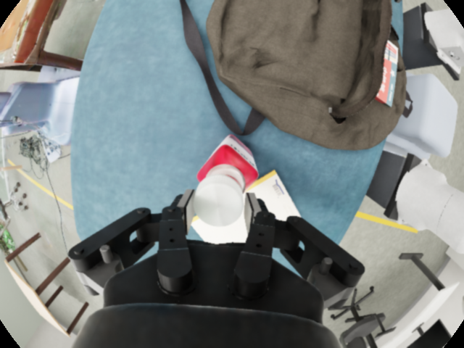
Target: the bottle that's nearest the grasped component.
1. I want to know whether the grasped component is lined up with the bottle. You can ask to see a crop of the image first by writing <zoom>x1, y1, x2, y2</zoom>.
<zoom>170, 130, 270, 230</zoom>
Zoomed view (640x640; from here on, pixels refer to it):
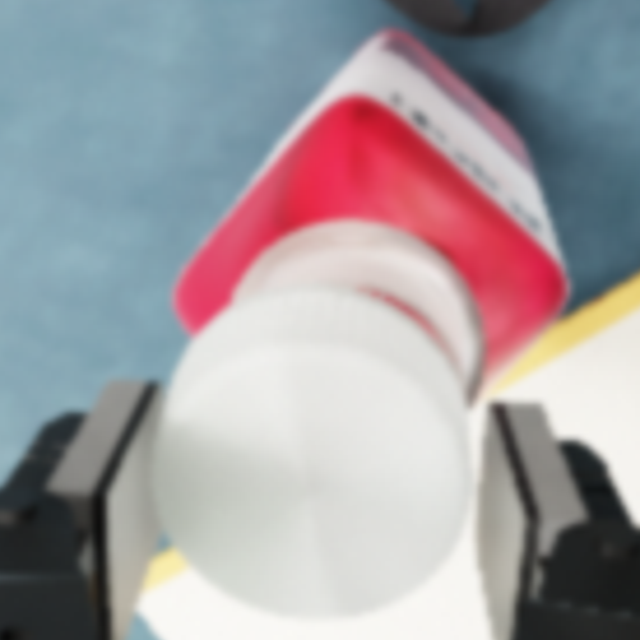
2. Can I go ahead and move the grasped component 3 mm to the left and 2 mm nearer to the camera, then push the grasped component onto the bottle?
Not yet. That move goes the wrong way. Swing the grasped component's back end 4° to the left and 4° nearer to the camera, pivoting on its leading end. Move the grasped component 3 mm to the right and 2 mm nearer to the camera. Then slide it straight on.
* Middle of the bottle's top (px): [343, 398]
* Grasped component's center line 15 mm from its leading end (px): [313, 479]
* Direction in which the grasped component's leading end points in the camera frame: [-0.02, -0.36, 0.93]
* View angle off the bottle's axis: 23°
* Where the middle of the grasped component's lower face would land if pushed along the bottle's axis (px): [321, 409]
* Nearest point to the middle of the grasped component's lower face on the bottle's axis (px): [340, 412]
